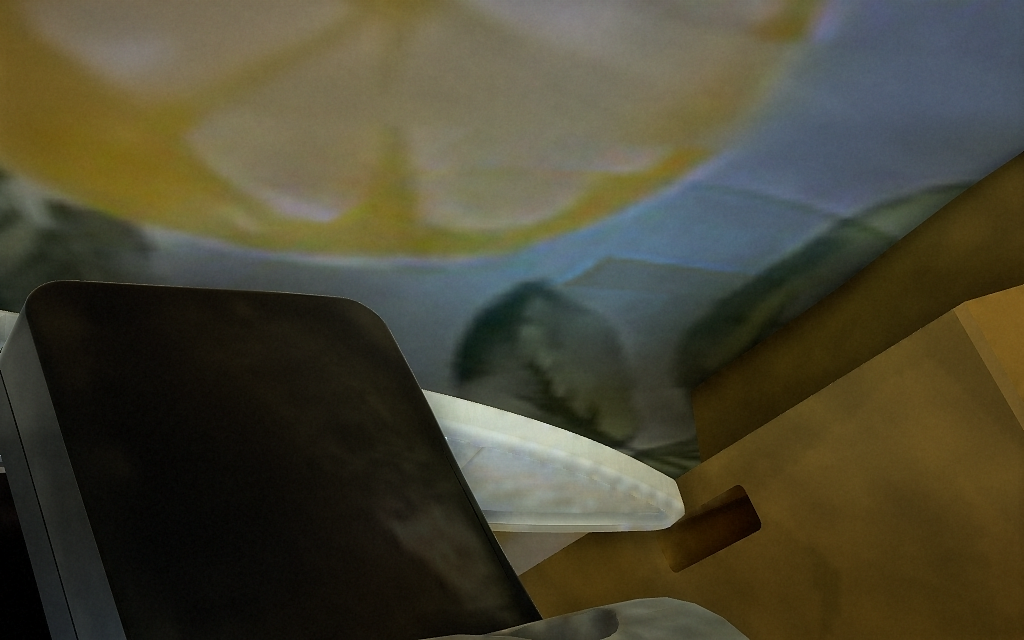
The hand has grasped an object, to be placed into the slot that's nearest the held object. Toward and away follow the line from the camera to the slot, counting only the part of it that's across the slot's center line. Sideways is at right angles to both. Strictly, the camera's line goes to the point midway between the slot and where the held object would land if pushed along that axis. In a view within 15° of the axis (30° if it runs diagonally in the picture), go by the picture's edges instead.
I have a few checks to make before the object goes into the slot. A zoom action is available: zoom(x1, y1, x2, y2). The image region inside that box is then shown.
zoom(390, 110, 920, 640)
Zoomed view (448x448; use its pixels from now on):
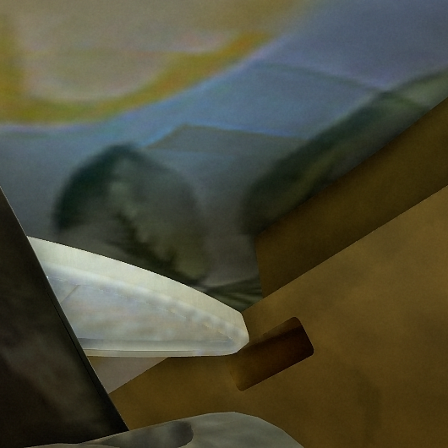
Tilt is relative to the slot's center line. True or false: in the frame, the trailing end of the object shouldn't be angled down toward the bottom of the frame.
False
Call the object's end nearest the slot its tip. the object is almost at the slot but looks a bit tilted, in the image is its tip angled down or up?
its tip is angled down.
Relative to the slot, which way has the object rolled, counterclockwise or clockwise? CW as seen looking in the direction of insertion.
Counterclockwise
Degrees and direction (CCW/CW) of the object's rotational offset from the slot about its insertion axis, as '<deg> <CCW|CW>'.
10 CCW
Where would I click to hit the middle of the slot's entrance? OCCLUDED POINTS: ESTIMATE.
(267, 355)
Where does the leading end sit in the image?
(240, 335)
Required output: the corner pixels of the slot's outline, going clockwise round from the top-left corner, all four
(222, 357), (296, 314), (316, 353), (239, 392)
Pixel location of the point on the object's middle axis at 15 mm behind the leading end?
(109, 312)
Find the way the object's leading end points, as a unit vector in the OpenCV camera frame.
[0.81, 0.21, 0.55]
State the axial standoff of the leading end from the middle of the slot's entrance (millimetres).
2.8 mm
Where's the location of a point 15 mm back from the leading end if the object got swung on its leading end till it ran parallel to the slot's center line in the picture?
(118, 382)
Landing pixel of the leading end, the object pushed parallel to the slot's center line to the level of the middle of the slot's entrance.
(261, 327)
